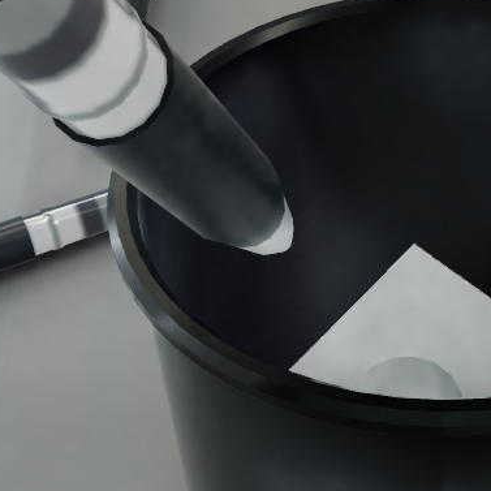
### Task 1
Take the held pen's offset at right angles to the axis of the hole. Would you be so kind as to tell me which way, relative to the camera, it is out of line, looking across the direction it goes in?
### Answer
Away from the camera

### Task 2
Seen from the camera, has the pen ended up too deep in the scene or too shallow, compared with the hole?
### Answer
Too deep

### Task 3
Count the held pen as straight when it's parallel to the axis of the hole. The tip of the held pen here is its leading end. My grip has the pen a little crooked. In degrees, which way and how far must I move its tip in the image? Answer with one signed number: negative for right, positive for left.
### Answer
9°

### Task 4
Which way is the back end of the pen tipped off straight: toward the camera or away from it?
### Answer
The back end is tipped toward the camera.

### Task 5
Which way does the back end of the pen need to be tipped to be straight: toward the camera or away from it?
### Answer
The back end needs to be tipped away from the camera.

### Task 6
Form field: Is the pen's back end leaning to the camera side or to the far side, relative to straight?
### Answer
The back end leans 15° to the camera side.

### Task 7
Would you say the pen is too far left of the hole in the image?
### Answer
Yes
